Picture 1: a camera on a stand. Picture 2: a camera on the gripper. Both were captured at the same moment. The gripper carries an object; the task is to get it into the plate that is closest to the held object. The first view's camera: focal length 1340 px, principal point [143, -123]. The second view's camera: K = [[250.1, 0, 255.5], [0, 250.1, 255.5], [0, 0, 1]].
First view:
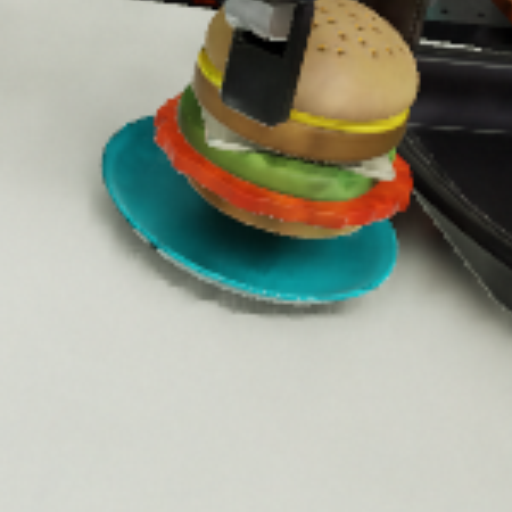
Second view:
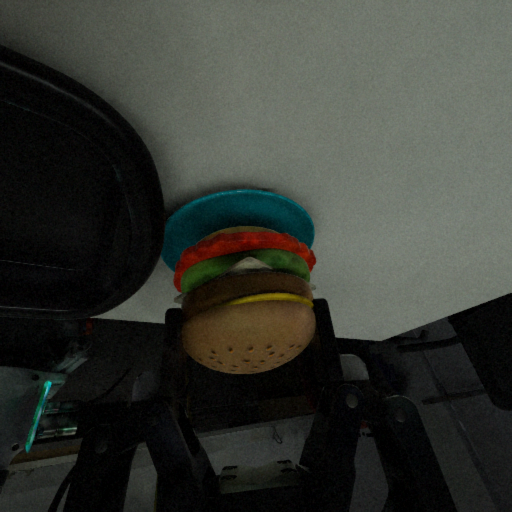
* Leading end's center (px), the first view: [274, 186]
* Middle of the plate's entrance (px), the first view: [250, 197]
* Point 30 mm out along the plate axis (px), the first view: [278, 119]
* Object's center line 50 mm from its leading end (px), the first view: [313, 46]
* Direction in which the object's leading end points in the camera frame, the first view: [-0.22, 0.94, 0.27]
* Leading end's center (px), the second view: [238, 255]
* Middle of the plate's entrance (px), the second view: [239, 250]
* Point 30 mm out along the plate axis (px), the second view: [244, 291]
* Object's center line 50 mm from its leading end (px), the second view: [248, 338]
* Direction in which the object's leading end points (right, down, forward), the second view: [-0.13, -0.86, 0.50]
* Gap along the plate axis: 8.1 mm
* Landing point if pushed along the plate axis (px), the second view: [237, 244]
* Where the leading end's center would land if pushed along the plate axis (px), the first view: [267, 207]

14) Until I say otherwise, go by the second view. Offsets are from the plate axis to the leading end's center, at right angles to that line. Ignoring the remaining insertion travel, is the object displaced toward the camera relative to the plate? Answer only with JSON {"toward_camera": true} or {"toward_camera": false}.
{"toward_camera": true}

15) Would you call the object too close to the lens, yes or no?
Yes

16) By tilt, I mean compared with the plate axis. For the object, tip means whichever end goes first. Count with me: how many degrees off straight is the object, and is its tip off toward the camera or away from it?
4.7 degrees, toward the camera.

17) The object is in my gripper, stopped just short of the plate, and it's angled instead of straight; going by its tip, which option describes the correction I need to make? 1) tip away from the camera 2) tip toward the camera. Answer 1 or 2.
1

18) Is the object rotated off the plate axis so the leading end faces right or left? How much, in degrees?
Right, 0.8°

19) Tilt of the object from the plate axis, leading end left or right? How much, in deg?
Right, 0.8°

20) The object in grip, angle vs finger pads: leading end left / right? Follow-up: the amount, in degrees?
Left, 3.3°

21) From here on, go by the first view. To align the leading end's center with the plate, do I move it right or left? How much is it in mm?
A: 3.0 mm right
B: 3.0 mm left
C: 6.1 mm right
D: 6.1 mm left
D

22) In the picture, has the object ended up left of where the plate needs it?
No
